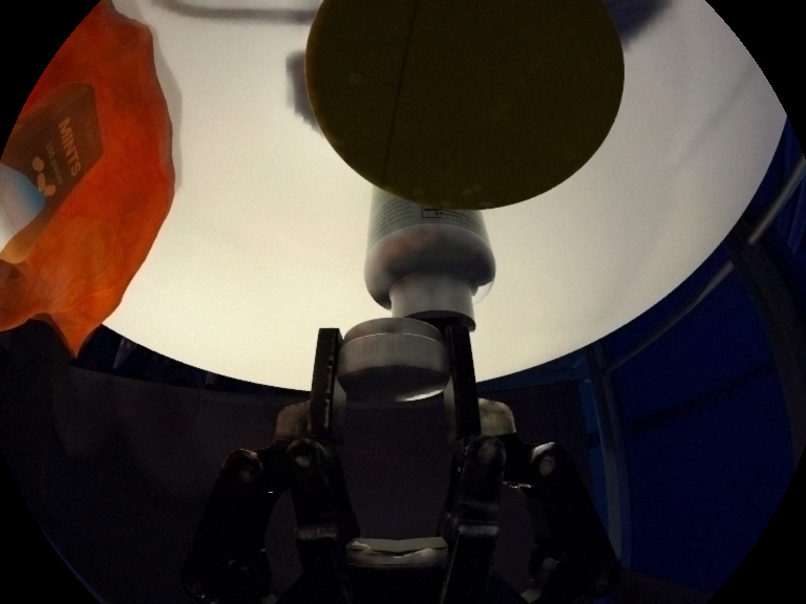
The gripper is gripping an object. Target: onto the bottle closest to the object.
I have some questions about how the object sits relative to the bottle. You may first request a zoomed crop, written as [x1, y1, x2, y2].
[250, 210, 550, 510]
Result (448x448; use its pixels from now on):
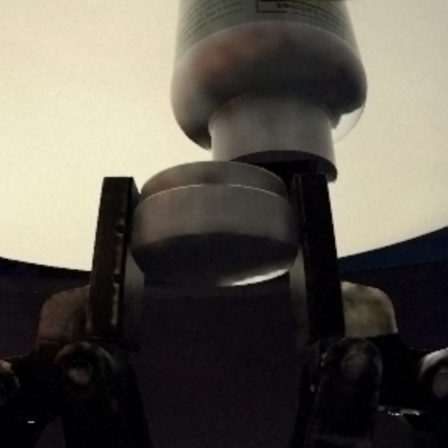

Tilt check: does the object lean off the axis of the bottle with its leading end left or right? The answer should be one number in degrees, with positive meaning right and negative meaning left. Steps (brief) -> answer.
Leading end at (214, 199)
10 mm back along its center line: (214, 236)
If it were straight, that would be at (213, 237)
The difference has a component of 0.9 px right
At about 4.23 px/mm, that's 0.9 / 4.23 = 0.2 mm
Its back end leans asin(0.2 / 10) = 1° that way, so its leading end points left
Answer: -1

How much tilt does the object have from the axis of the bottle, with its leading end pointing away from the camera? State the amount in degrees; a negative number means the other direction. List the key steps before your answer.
If it were straight, the object would be seen about 67° from end-on
It's seen about 63° from end-on
Its back end leans 67 - 63 = 4° closer to the camera, so its leading end points farther from the camera
Answer: +4
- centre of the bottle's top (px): (274, 181)
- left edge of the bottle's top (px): (211, 183)
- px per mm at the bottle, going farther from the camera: 1.7
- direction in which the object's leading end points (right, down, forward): [-0.03, -0.82, 0.57]
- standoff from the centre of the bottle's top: 4.8 mm
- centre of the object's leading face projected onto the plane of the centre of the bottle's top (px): (214, 181)
